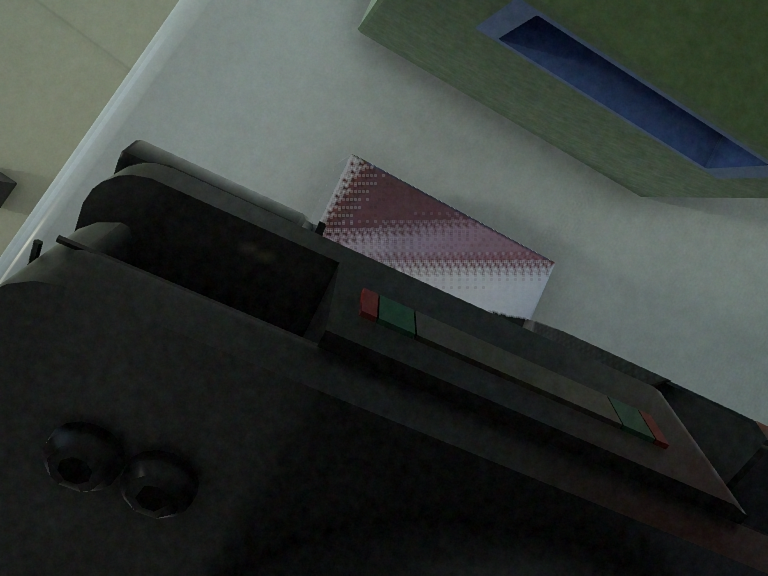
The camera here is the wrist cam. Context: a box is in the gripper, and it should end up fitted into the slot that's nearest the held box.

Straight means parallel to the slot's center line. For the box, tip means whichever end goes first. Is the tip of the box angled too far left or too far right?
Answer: Too far left

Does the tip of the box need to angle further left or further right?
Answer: Further right

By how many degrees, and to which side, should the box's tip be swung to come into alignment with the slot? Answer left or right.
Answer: 2.1 degrees, right

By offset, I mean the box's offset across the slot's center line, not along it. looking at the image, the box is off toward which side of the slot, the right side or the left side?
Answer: the left side

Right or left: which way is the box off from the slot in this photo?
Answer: It's off to the left.

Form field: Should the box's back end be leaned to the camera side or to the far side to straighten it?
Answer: The back end should be leaned 5.6° to the far side.

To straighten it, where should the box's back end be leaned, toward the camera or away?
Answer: It should be leaned away from the camera.

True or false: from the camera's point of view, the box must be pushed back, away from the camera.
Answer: False

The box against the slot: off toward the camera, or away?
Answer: away
